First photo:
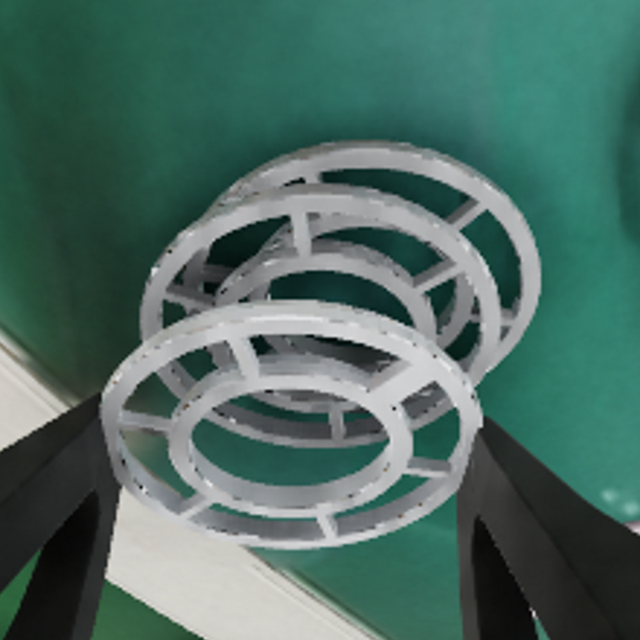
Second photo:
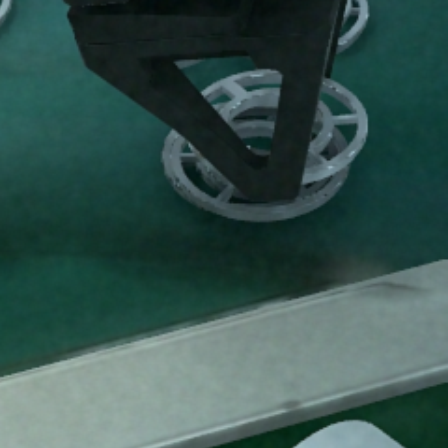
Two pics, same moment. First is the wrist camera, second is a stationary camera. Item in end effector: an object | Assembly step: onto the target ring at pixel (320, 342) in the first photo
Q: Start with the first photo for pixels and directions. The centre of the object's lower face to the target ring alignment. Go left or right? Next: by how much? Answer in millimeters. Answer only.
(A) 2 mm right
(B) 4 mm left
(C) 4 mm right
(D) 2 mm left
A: C
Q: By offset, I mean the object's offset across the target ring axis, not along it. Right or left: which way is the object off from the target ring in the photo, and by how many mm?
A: Left, 4 mm
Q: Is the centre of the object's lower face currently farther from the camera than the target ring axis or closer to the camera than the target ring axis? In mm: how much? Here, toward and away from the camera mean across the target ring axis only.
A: 5 mm farther
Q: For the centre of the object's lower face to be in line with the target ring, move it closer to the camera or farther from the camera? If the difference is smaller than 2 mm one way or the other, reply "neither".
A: closer
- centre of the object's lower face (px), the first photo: (290, 429)
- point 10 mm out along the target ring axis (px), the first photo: (320, 395)
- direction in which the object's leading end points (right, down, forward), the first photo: [-0.02, -0.63, 0.78]
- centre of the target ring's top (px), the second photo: (259, 155)
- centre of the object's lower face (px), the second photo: (275, 133)
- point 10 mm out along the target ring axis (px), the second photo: (260, 128)
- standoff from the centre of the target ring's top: 12 mm
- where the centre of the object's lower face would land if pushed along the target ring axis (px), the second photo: (275, 165)
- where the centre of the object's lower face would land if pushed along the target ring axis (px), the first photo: (292, 365)
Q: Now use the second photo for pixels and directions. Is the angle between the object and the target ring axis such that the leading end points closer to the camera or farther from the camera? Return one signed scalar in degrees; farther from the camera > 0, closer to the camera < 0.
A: -1
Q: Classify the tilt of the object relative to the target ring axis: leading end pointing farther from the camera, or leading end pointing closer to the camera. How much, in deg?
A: 1 deg closer
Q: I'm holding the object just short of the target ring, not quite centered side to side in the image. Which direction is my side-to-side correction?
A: Leftward.
